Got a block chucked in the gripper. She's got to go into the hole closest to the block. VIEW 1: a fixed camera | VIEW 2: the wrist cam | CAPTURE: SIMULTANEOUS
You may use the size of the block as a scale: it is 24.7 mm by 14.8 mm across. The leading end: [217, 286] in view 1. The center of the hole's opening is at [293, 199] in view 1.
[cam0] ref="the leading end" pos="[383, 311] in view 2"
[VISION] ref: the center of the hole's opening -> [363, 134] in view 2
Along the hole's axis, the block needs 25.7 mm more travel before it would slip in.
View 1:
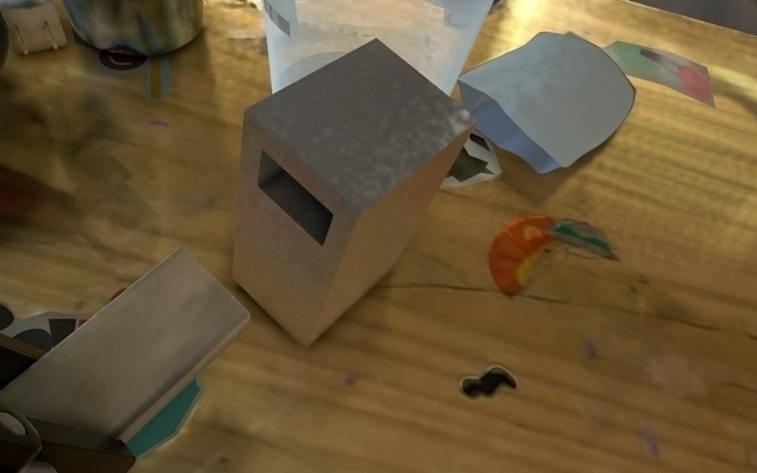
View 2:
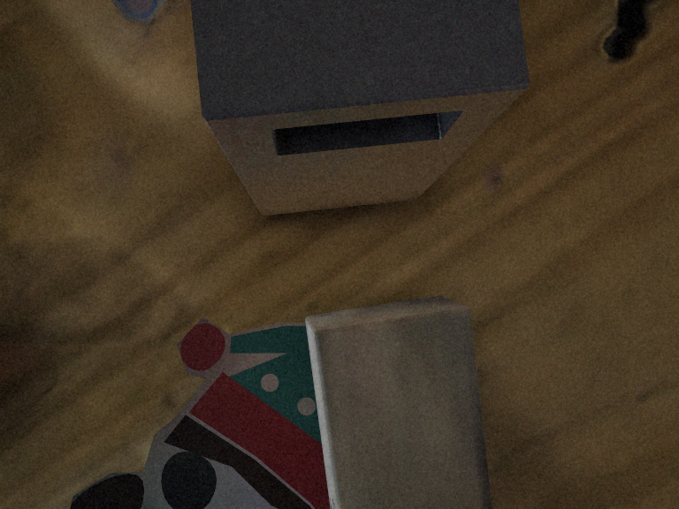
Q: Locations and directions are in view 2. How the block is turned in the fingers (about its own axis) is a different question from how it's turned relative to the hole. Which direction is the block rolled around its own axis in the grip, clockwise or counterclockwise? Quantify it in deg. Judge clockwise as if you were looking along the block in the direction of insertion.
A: clockwise, 16°
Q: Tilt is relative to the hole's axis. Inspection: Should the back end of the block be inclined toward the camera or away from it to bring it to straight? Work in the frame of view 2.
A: The back end should be inclined 9° toward the camera.
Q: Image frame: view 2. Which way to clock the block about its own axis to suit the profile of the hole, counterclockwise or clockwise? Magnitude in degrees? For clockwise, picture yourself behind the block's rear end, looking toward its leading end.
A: counterclockwise, 6°
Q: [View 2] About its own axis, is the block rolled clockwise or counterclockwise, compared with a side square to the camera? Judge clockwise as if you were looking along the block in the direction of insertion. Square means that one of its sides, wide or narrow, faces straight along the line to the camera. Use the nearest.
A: clockwise
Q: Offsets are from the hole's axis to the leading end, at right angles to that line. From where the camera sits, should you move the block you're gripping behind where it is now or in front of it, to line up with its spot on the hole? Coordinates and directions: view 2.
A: In front
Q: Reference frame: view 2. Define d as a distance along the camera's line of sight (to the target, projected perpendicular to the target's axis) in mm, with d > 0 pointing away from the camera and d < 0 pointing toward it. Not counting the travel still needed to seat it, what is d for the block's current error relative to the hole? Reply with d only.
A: 14.9
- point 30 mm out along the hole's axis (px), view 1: [199, 265]
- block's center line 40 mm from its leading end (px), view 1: [81, 405]
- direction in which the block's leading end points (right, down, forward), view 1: [0.65, -0.64, 0.41]
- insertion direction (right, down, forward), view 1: [0.64, -0.55, 0.54]
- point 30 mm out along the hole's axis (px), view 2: [388, 344]
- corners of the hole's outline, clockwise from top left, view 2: [270, 129], [464, 110], [441, 139], [277, 155]
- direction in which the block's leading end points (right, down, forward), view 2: [-0.13, -0.99, -0.10]
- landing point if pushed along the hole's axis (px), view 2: [365, 156]
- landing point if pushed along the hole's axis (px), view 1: [290, 232]
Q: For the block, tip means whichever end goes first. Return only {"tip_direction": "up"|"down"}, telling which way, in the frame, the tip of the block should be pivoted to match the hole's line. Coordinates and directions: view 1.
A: {"tip_direction": "down"}
